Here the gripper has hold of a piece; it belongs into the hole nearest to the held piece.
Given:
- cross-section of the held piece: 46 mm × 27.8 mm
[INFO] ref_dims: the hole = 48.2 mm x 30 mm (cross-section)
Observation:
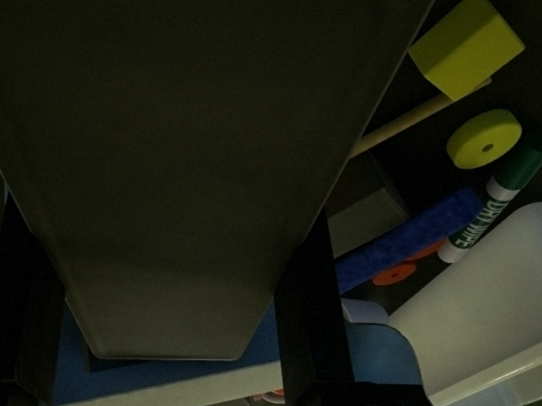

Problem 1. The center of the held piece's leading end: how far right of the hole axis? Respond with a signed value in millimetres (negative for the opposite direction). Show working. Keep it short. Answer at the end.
Leading end at (169, 318), hole at (154, 316)
Gap along the axis ≈ 2.9 mm
Pushed straight in, it lands at (169, 321)
Its miss has a component of 15.4 px right
Scale that way ≈ 3.03 px/mm
Offset = 15.4 / 3.03 = 5.1 mm
Answer: 5.1
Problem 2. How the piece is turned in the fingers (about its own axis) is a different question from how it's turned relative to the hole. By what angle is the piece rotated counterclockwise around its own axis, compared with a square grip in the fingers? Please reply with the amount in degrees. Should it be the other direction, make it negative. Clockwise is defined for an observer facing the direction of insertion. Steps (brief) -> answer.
Across its leading end, its midline runs from (98, 316) to (238, 319)
Square in the fingers, that would run from (98, 318) to (238, 318)
So it's rolled about 1° clockwise
Answer: -1
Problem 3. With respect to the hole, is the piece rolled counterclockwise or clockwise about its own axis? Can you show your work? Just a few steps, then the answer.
Across its leading end, its midline runs from (98, 316) to (238, 319)
Matched to the hole, that would run from (99, 331) to (236, 306)
So it's rolled about 12° clockwise
Answer: clockwise
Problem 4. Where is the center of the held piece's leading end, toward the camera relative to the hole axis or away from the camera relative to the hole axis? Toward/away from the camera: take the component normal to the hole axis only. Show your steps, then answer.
Leading end at (169, 318), hole at (154, 316)
Gap along the axis ≈ 2.9 mm
Pushed straight in, it lands at (169, 321)
Its miss has a component of 6.1 px toward the camera
Scale that way ≈ 2.79 px/mm
Offset = 6.1 / 2.79 = 2.2 mm
Answer: toward
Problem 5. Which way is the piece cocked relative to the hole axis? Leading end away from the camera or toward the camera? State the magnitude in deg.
4 degrees away
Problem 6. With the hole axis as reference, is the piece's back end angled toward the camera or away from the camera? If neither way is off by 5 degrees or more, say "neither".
neither
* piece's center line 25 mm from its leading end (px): (170, 288)
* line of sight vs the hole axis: 23 degrees
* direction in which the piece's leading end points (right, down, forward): [-0.10, 0.45, 0.89]
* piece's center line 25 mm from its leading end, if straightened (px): (170, 283)
